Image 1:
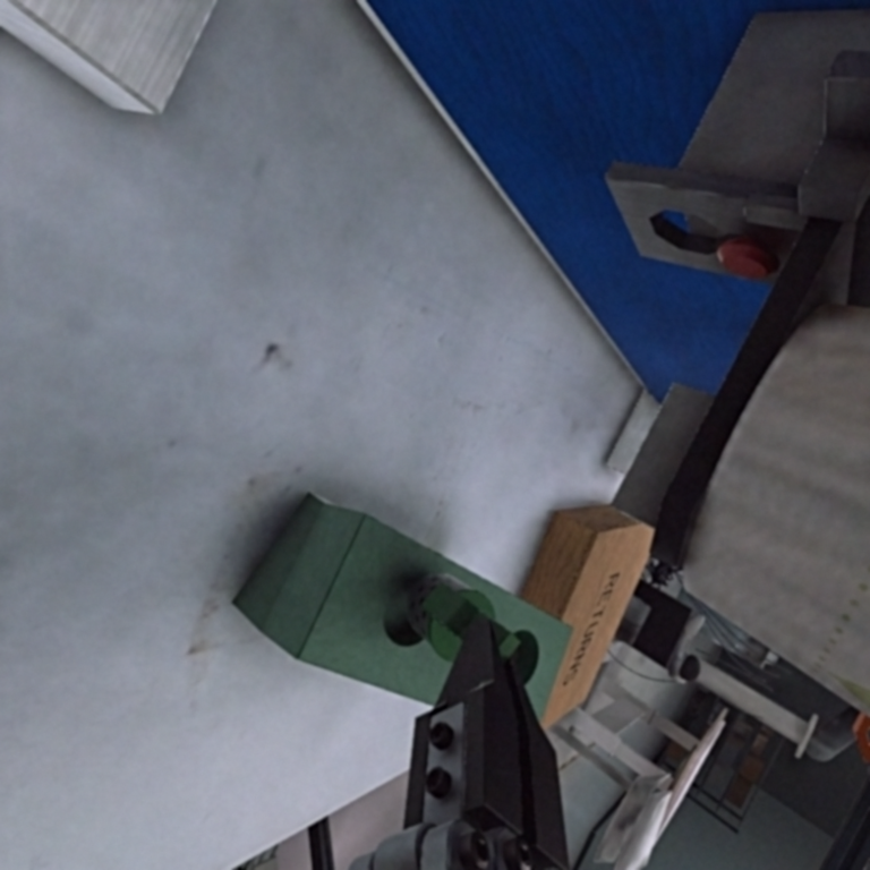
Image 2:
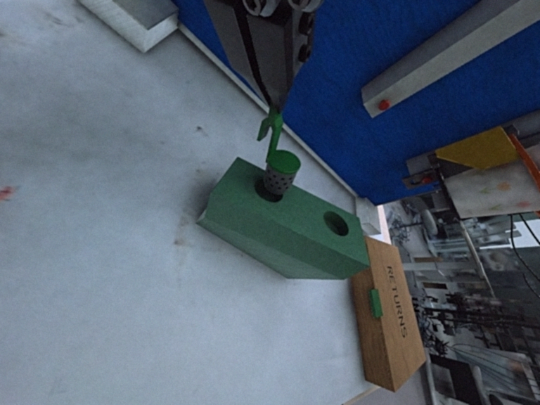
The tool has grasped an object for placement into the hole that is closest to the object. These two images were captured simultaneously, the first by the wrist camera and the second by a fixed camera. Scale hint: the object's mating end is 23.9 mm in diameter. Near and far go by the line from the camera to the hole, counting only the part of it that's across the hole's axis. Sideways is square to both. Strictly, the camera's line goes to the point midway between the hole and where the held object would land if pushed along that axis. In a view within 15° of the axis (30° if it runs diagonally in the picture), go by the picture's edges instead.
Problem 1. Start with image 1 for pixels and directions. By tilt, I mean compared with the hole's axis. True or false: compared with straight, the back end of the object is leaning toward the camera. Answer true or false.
true

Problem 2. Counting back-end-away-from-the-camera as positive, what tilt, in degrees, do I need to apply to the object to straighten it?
10.6 degrees

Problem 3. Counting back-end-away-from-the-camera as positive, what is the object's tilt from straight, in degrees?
-10.6 degrees

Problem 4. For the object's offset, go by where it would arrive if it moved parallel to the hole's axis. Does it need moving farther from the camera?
No.

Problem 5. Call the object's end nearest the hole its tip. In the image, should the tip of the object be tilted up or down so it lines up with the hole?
down

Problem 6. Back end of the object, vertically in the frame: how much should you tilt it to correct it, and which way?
7.9°, up

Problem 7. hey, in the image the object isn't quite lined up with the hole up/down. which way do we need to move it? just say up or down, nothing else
down

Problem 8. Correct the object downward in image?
Yes

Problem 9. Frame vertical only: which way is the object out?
Toward the top
